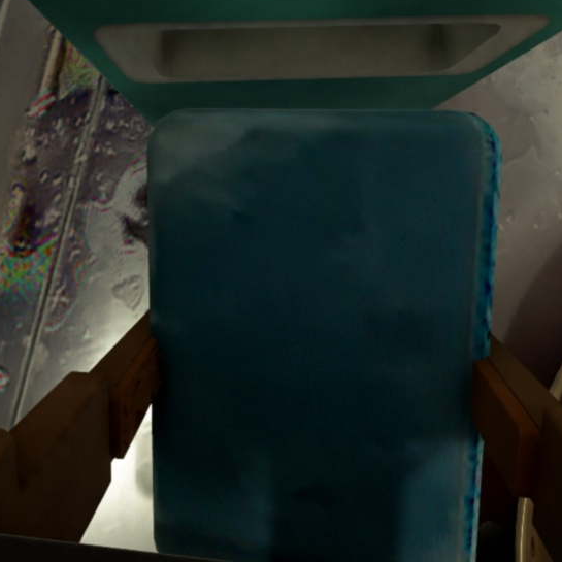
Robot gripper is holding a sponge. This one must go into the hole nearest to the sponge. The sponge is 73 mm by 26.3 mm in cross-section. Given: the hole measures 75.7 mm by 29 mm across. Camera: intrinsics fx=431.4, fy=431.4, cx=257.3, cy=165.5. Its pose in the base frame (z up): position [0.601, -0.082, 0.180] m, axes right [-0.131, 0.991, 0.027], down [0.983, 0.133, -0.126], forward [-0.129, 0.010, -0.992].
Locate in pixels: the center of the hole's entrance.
(313, 54)
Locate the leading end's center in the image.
(316, 110)
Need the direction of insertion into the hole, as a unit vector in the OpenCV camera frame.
[-0.04, -0.99, 0.13]
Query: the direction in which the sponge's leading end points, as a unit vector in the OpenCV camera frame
[0.01, -0.99, -0.10]
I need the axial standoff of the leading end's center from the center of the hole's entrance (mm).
13.4
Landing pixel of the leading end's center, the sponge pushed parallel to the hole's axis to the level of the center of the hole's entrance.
(313, 53)
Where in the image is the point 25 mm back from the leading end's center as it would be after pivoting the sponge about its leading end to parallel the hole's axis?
(322, 221)
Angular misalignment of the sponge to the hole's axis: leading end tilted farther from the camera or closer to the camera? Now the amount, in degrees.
12.6° closer
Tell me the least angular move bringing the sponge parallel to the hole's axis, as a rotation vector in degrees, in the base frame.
[2, -13, 2]
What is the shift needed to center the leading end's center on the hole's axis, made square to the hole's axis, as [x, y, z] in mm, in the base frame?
[0.0, 0.2, -0.4]
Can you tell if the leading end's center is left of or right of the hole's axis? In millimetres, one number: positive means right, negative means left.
-0.1
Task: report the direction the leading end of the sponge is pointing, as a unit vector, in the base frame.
[-0.97, -0.13, 0.23]
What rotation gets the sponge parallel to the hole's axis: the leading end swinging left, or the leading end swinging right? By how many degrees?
4.4° left
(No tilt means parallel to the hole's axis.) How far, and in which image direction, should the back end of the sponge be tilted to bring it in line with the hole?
4.4° to the right
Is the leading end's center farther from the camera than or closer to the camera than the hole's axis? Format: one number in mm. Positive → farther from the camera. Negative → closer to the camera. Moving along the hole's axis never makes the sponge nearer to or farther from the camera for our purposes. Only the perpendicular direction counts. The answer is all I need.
-0.4
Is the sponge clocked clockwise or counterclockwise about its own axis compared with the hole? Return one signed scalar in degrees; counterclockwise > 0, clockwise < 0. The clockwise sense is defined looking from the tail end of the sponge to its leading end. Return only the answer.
7.7
